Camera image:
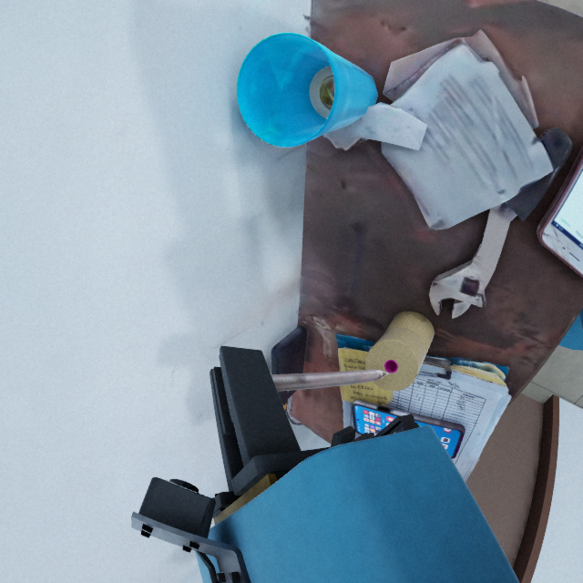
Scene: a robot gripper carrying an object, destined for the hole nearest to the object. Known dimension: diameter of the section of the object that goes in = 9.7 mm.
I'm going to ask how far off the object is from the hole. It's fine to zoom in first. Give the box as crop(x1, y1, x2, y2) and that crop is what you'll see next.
crop(340, 310, 440, 410)
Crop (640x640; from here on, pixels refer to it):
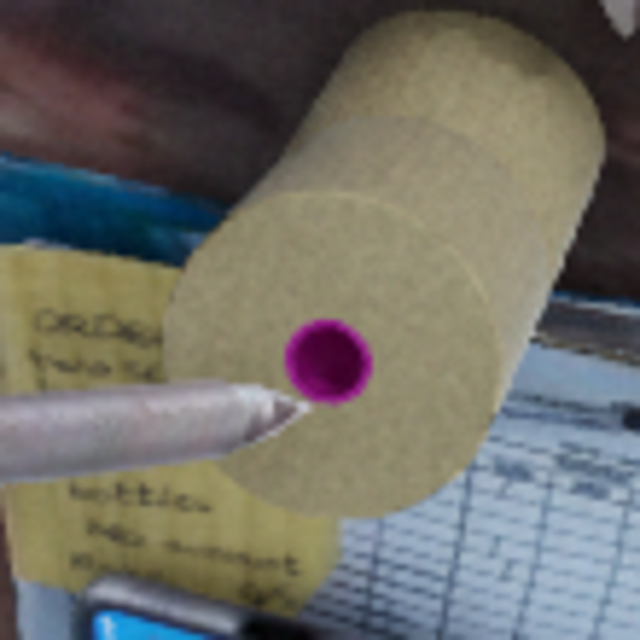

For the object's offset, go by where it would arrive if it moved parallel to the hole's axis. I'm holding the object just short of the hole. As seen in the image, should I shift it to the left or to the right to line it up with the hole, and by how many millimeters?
To the left, 2 mm

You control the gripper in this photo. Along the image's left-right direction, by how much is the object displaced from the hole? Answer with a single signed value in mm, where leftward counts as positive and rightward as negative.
-2 mm

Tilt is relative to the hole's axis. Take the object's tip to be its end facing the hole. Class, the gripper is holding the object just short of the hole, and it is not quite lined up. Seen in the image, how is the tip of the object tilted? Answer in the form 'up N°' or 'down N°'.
down 14°

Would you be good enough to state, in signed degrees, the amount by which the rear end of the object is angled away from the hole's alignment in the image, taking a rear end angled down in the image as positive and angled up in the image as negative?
-14°

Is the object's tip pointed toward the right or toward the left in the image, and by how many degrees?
Toward the right, 20°

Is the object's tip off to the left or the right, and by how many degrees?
The right, 20°

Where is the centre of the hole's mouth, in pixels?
(328, 362)

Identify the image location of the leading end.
(307, 407)

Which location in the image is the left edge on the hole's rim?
(292, 355)

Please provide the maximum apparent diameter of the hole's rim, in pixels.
74

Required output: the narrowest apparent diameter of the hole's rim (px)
67

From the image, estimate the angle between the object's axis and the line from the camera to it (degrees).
34

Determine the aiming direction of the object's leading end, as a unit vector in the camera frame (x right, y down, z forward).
[0.79, 0.14, 0.59]

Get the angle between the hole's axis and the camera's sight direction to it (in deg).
27

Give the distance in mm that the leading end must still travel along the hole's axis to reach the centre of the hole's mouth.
17 mm

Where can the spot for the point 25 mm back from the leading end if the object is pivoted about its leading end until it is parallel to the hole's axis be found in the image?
(249, 489)
